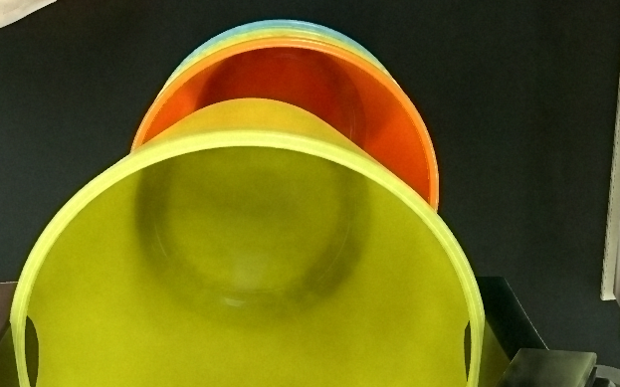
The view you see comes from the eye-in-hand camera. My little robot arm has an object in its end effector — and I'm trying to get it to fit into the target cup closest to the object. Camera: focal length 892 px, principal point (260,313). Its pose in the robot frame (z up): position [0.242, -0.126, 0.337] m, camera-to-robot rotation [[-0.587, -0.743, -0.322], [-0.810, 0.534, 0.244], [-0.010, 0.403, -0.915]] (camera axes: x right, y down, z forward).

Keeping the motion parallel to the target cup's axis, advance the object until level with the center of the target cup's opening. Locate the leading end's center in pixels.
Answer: (252,209)
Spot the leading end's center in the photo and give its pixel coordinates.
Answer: (252,210)
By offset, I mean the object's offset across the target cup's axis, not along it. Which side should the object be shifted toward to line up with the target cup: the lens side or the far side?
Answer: the lens side
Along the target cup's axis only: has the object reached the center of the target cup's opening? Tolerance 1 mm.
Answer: Yes
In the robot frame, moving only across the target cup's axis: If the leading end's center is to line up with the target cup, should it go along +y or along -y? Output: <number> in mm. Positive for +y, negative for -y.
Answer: -7.2
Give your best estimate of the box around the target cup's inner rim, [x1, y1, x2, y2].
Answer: [134, 46, 431, 334]
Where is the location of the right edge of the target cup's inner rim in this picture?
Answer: (430,201)
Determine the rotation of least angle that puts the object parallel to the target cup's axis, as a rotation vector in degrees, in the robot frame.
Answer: [0, 1, 0]
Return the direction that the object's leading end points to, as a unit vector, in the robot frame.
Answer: [0.01, 0.00, -1.00]
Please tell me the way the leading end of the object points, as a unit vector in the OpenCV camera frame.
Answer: [0.00, -0.41, 0.91]
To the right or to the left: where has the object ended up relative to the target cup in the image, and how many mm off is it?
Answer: To the left, 7.2 mm
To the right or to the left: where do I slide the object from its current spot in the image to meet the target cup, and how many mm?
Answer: To the right, 7.2 mm
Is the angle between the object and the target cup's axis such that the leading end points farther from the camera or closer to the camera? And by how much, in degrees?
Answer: Closer, 0.6°
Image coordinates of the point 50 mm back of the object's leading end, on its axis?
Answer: (250,288)
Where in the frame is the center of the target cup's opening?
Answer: (281,200)
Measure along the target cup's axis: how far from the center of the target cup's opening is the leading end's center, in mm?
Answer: 0.8 mm
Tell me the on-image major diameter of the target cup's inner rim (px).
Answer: 298 px
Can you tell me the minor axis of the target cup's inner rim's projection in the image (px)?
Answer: 286 px
